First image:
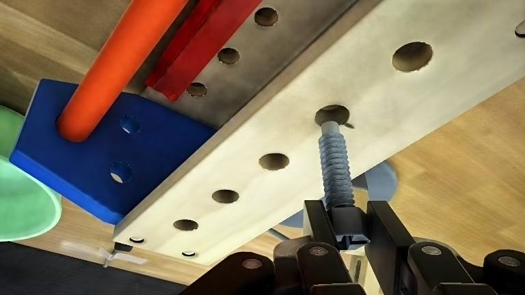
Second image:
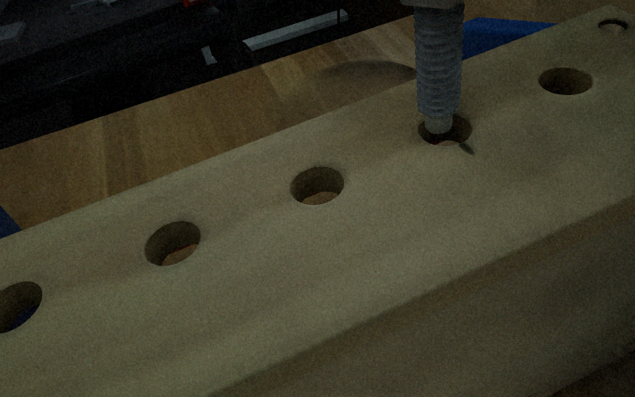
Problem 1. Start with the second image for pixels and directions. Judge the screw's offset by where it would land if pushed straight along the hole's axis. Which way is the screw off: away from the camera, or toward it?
toward
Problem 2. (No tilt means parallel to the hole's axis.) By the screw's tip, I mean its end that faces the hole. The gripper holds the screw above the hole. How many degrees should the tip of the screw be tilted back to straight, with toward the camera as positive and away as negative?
+5.4°
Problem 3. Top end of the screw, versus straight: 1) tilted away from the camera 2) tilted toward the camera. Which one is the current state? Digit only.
2
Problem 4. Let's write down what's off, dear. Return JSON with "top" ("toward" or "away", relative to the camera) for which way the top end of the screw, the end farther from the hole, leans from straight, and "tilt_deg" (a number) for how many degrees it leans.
{"top": "toward", "tilt_deg": 5.4}
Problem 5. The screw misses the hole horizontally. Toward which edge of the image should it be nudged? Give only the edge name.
right
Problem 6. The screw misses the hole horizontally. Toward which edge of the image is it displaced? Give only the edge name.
left
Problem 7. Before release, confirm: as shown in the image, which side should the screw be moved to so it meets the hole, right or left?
Right
